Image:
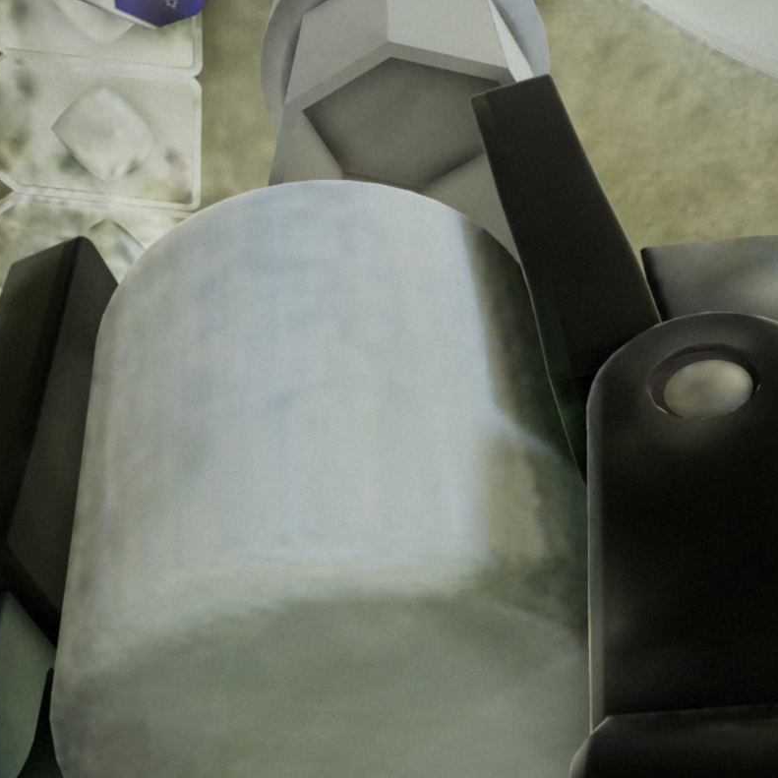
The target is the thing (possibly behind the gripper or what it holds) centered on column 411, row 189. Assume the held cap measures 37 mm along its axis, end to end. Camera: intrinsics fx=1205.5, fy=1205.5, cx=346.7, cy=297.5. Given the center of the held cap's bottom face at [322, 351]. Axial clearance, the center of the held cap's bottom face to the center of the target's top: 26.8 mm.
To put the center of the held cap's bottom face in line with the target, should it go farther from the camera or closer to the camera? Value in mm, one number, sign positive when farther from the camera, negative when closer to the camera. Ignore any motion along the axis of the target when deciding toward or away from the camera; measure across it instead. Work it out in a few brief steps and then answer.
Leading end at [322, 351], target at [411, 189]
Gap along the axis ≈ 26.8 mm
Pushed straight on, it lands at [333, 214]
Its miss has a component of 26.1 px farther from the camera
Scale that way ≈ 9.24 px/mm
Offset = 26.1 / 9.24 = 2.8 mm
Answer: -2.8

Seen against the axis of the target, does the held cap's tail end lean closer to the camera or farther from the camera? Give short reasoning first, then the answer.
If it were straight, the held cap would be seen about 31° from end-on
It's seen about 40° from end-on
Its tail end leans 40 - 31 = 9° farther from the camera, so its leading end points closer to the camera
Answer: Farther

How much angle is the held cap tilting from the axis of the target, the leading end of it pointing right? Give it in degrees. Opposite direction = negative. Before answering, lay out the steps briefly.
Leading end at [322, 351]
30 mm back along its center line: [339, 666]
If it were straight, that would be at [300, 613]
The difference has a component of 38.4 px right
At about 16.78 px/mm, that's 38.4 / 16.78 = 2.3 mm
Its tail end leans asin(2.3 / 30) = 4° that way, so its leading end points left
Answer: -4

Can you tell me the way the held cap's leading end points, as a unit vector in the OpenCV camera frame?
[-0.05, -0.60, 0.80]

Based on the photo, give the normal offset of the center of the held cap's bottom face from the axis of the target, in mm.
8.2 mm
